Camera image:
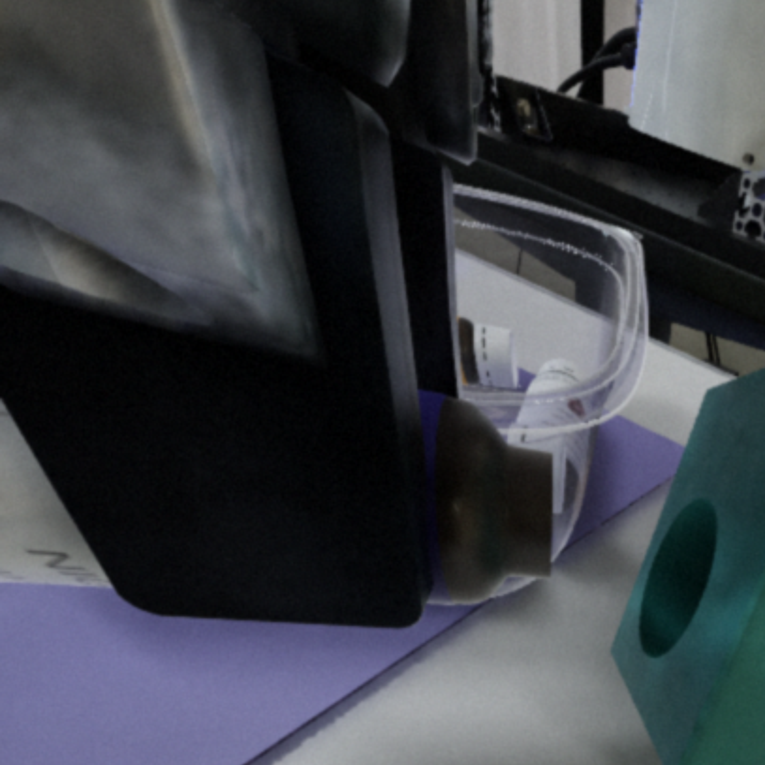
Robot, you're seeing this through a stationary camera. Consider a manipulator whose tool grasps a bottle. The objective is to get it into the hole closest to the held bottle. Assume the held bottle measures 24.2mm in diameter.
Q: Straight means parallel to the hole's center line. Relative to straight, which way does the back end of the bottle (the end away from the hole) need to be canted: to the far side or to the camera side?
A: Camera side
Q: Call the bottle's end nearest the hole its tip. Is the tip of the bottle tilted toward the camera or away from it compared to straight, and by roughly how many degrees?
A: Toward the camera, 3.8°
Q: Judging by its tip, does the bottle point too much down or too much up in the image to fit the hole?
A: up
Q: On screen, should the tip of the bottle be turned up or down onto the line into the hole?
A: down
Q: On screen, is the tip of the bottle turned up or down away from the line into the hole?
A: up
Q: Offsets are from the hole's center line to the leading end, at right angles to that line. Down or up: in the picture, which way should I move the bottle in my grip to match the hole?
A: down
